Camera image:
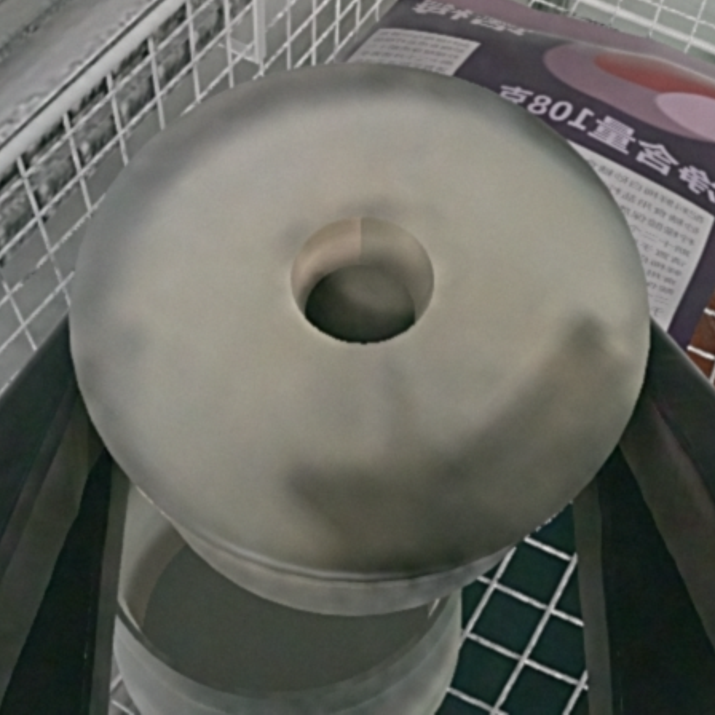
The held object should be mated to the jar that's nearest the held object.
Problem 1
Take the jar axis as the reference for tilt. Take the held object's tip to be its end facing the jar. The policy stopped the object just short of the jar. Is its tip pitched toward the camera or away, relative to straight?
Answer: Its tip is pitched away from the camera.
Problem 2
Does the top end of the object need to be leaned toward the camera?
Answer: No
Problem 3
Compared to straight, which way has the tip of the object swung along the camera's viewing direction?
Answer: Away from the camera
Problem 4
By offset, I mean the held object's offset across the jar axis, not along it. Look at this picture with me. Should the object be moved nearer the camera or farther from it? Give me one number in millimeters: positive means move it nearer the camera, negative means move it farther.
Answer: +10 mm
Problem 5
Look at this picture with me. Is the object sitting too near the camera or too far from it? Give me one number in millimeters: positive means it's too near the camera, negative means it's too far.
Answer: -10 mm
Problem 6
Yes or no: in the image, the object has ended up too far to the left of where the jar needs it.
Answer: No
